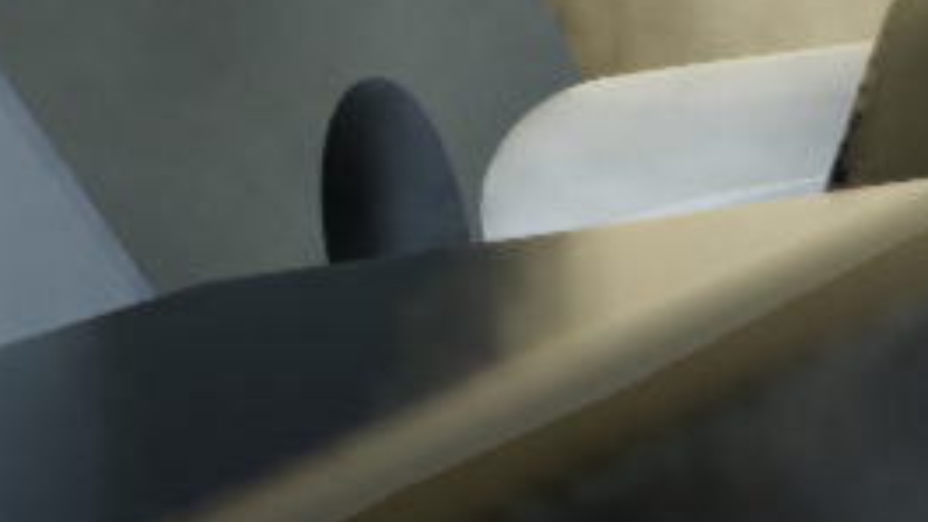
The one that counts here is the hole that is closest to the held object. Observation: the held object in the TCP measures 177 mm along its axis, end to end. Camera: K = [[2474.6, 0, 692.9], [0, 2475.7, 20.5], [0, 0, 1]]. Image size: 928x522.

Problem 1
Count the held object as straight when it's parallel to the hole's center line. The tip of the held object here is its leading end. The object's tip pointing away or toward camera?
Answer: away
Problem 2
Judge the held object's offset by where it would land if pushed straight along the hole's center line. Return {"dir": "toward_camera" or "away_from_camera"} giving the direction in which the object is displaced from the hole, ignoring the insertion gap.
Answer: {"dir": "toward_camera"}
